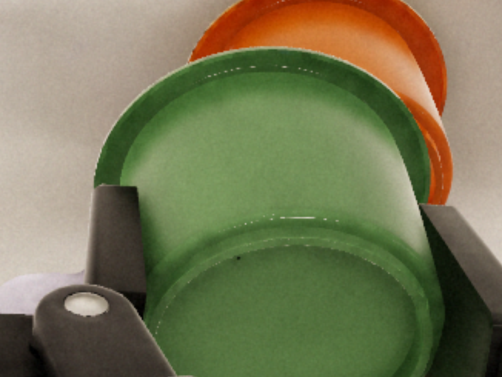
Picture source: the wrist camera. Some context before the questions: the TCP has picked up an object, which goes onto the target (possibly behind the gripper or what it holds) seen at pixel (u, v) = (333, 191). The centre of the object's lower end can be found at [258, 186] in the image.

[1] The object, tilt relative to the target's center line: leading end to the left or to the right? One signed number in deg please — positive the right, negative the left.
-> -2

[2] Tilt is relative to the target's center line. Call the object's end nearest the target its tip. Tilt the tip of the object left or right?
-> Right

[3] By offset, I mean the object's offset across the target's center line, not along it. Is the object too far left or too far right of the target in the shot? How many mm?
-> Left, 12 mm

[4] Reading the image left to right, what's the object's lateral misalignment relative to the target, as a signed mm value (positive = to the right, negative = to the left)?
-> -12 mm

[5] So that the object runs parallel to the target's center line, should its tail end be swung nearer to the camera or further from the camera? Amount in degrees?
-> nearer, 1°

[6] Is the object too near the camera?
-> Yes

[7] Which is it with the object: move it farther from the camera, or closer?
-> Move it farther from the camera, 7 mm.
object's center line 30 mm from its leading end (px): [281, 313]
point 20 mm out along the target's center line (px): [350, 267]

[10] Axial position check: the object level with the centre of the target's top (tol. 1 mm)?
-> no
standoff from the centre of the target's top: 5 mm
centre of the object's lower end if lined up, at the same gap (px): [337, 210]
